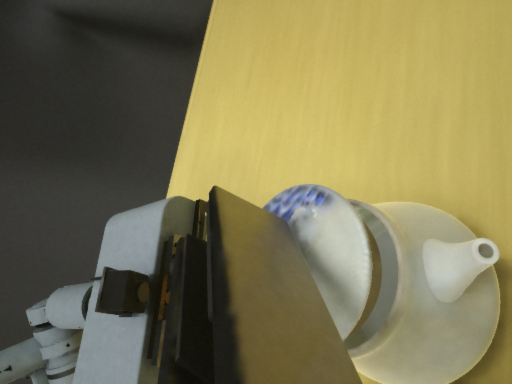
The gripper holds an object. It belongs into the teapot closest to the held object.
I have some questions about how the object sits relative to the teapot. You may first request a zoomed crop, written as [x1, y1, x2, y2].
[212, 84, 512, 384]
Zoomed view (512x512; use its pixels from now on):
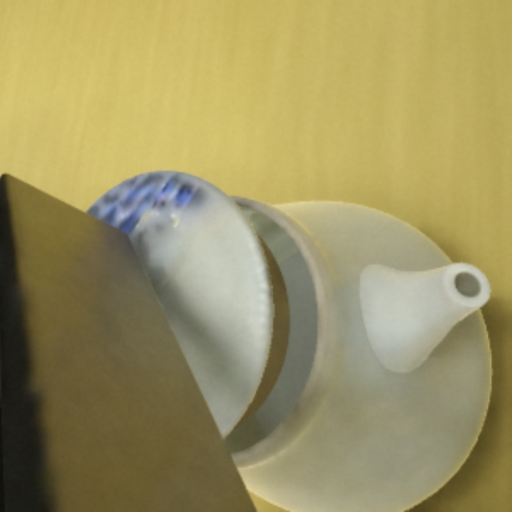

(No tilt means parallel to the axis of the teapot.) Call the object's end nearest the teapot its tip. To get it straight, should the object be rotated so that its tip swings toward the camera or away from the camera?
Toward the camera

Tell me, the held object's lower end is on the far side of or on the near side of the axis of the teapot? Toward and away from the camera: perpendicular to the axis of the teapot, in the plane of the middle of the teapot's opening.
far side

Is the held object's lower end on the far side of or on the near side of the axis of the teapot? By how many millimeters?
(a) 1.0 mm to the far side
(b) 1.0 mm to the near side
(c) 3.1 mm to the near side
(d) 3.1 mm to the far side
a

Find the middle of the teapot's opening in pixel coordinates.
(202, 322)

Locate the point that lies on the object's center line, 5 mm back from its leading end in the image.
(174, 316)

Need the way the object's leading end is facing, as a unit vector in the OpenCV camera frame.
[0.74, 0.24, 0.63]

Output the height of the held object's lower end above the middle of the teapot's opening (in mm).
3.9 mm

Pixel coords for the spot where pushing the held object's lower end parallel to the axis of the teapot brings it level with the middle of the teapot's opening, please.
(198, 321)

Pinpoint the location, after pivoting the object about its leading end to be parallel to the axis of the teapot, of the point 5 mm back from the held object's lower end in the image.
(173, 315)
